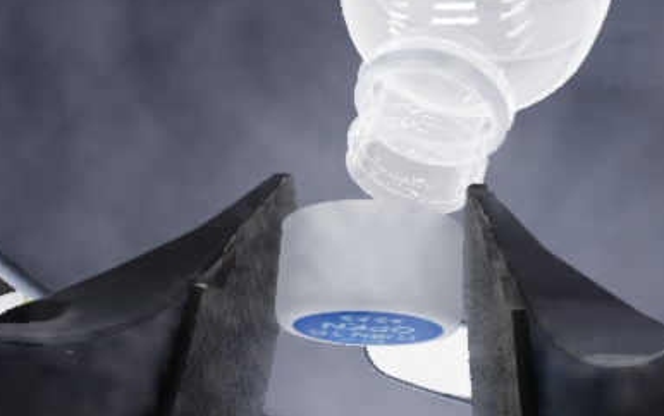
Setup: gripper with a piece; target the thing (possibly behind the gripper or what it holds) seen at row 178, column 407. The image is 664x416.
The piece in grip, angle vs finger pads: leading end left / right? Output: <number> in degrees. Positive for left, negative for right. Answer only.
0
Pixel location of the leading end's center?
(372, 232)
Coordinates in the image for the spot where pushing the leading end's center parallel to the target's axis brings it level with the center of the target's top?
(398, 159)
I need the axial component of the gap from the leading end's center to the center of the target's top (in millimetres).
16.3
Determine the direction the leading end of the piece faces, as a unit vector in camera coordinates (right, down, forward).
[0.03, -0.90, 0.44]
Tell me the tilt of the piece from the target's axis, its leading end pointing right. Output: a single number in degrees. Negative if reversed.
-16
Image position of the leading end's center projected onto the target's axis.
(383, 251)
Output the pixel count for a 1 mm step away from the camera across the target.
2.9
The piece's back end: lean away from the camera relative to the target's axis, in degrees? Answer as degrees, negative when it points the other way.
9
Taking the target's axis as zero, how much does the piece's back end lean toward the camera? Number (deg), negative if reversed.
-9
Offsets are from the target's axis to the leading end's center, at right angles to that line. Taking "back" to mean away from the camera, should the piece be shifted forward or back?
back
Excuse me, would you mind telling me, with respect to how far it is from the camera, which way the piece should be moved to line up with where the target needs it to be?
Farther from the camera
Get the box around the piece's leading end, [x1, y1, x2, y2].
[281, 199, 463, 260]
